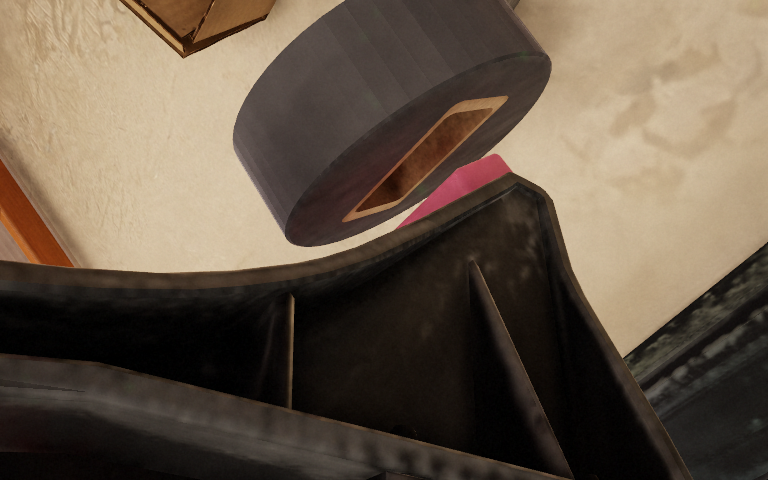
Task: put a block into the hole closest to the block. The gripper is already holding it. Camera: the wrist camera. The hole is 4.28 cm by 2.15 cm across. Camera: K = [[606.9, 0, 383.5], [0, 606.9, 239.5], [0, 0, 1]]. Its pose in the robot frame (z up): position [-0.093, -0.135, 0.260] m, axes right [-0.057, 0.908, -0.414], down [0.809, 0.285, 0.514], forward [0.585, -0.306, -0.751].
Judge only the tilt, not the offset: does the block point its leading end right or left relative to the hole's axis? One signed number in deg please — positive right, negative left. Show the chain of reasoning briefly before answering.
Leading end at [429, 205]
10 mm back along its center line: [451, 235]
If it were straight, that would be at [450, 236]
The difference has a component of 1.7 px right
At about 3.87 px/mm, that's 1.7 / 3.87 = 0.4 mm
Its back end leans asin(0.4 / 10) = 2° that way, so its leading end points left
So: -2
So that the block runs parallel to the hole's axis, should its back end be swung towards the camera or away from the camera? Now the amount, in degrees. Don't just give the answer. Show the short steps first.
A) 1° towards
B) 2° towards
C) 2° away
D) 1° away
Leading end at [429, 205]
10 mm back along its center line: [451, 235]
If it were straight, that would be at [450, 236]
The difference has a component of 0.2 px away from the camera
At about 0.55 px/mm, that's 0.2 / 0.55 = 0.4 mm
Its back end leans asin(0.4 / 10) = 2° that way, so its leading end points towards the camera
So: B
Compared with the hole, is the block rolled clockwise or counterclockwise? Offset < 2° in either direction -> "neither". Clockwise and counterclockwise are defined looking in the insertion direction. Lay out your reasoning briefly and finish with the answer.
Across its leading end, its midline runs from [387, 244] to [478, 157]
Matched to the hole, that would run from [384, 246] to [481, 156]
So it's rolled about 3° counterclockwise
So: counterclockwise
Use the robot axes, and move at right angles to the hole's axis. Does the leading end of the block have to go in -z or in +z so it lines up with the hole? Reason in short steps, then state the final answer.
Move right ≈ 4.6 mm, along [-0.56, 0.62, -0.55]
Move away from the camera ≈ 0.6 mm, along [0.64, -0.09, -0.76]
z: 4.6 × -0.55 + 0.6 × -0.76 = -3.0 mm
So: -z
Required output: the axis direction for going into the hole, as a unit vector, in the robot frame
[-0.52, -0.78, -0.35]
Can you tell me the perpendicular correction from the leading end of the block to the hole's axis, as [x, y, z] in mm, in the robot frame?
[-2.2, 2.8, -3.0]
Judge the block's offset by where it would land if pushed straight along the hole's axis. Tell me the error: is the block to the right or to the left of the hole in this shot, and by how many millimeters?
To the left, 4.6 millimeters
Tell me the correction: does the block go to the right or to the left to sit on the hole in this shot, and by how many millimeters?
To the right, 4.6 millimeters
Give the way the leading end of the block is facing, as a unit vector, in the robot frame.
[-0.53, -0.80, -0.29]
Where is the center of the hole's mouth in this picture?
[421, 162]
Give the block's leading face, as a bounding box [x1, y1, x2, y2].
[364, 149, 499, 256]
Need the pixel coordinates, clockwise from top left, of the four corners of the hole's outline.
[450, 113], [496, 106], [399, 199], [351, 214]
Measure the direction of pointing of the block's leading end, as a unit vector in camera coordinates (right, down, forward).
[-0.57, -0.80, 0.16]
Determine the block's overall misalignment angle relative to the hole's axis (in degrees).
4°
